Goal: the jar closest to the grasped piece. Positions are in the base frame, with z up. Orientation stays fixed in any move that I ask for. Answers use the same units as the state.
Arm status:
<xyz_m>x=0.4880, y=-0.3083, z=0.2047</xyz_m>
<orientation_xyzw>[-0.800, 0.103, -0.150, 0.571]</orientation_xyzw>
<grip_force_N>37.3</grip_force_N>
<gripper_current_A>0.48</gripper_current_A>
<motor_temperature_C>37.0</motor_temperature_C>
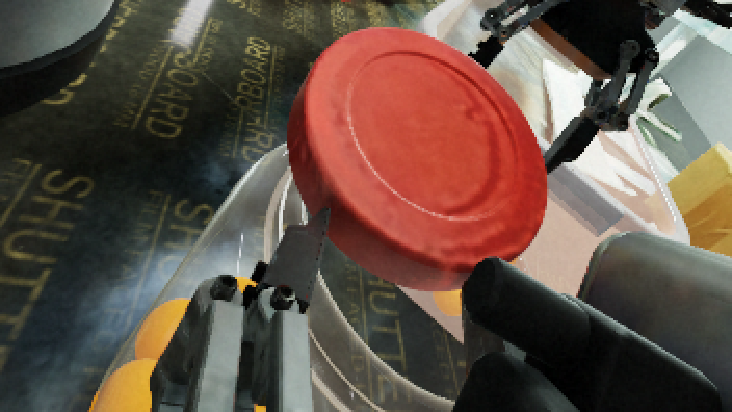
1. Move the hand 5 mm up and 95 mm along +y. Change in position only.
x=0.0000, y=0.0950, z=0.0050
